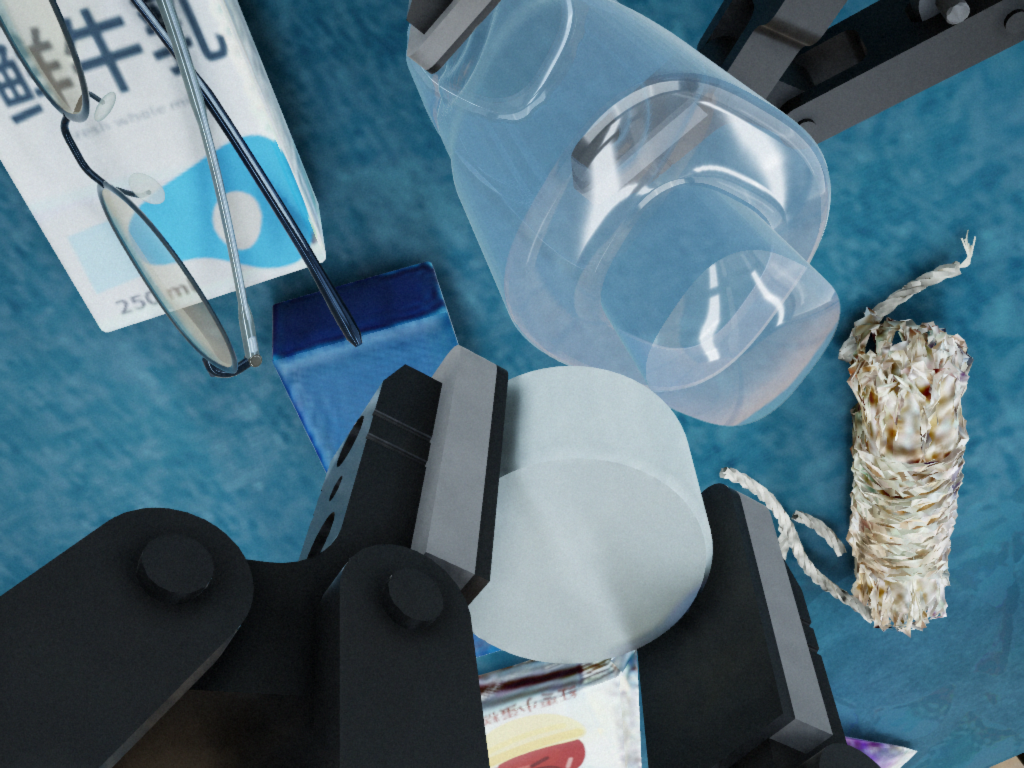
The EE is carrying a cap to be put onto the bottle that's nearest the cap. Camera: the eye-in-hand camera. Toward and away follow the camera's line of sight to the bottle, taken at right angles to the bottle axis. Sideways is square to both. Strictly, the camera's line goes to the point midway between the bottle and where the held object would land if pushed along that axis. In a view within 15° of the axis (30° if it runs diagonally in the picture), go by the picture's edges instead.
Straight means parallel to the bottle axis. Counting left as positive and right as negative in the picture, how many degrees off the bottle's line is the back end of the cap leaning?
10°
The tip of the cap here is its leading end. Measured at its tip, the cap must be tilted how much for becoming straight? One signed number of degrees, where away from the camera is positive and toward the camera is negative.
-8°
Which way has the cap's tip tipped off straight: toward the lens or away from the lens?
Away from the lens, by 8°.
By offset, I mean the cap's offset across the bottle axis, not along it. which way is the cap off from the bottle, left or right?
left
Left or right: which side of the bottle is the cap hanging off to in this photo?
left
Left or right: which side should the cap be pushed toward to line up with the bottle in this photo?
right
